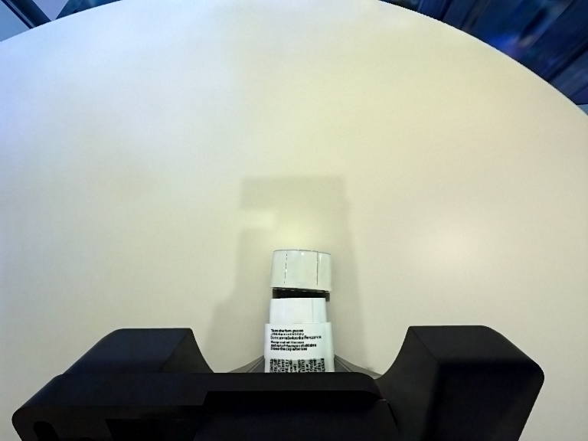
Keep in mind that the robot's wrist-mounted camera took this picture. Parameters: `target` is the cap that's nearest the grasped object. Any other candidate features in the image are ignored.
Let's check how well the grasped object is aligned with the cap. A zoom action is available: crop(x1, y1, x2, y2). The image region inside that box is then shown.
crop(220, 240, 350, 370)
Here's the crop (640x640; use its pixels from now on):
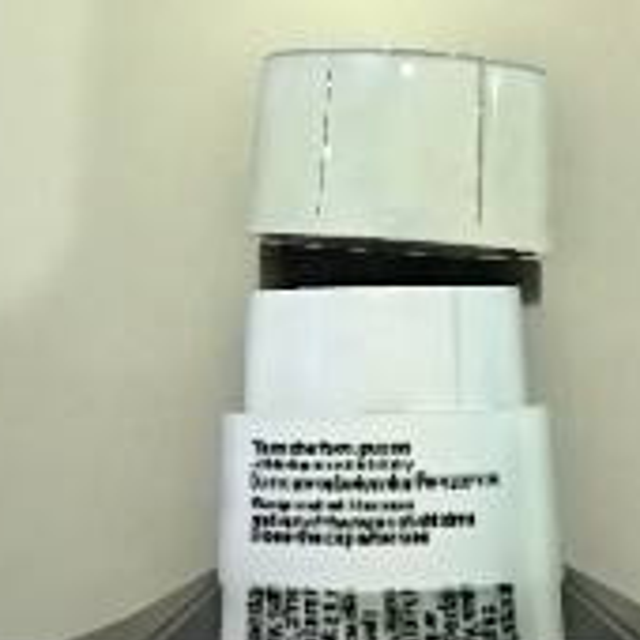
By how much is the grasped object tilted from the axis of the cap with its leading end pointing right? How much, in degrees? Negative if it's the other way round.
-5
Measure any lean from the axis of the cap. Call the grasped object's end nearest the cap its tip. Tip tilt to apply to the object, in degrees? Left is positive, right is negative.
-5°
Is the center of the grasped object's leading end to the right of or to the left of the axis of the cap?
Left
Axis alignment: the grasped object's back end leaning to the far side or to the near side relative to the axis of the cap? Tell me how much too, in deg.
Near side, 2 degrees
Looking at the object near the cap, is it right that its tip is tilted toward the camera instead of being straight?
No
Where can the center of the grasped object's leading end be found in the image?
[383, 292]
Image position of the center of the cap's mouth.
[396, 246]
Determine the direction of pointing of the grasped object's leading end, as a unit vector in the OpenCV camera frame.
[-0.02, -0.91, 0.42]
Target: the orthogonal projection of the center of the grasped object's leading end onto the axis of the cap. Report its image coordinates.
[394, 292]
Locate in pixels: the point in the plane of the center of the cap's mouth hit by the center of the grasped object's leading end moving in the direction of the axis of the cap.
[386, 246]
